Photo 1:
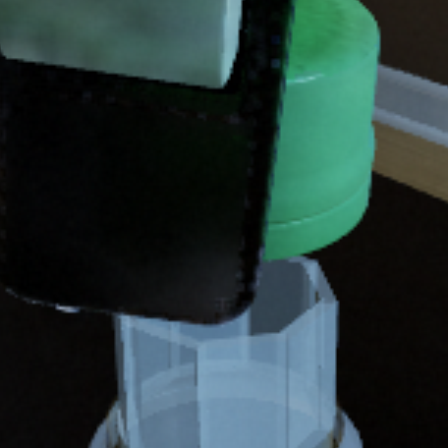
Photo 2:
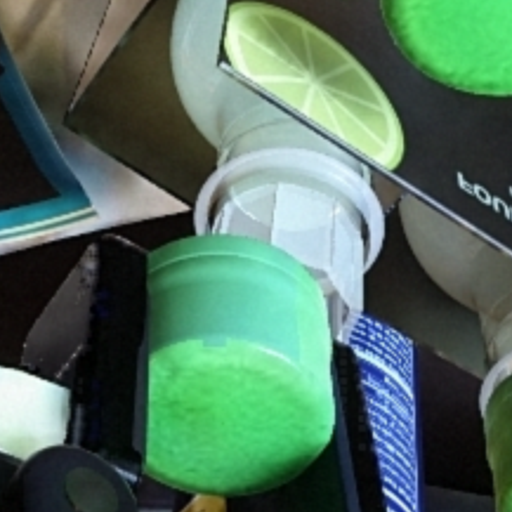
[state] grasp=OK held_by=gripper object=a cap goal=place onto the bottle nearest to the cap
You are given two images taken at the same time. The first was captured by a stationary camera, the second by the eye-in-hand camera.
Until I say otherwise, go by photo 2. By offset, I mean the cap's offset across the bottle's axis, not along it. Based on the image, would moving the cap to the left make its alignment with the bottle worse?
Yes
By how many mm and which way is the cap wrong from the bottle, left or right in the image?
7 mm left
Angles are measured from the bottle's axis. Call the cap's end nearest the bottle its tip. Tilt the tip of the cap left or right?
Right
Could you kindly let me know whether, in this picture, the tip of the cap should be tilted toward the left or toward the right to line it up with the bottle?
The tip should be tilted toward the right.
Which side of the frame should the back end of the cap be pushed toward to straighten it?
Left
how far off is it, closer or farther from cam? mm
closer, 4 mm
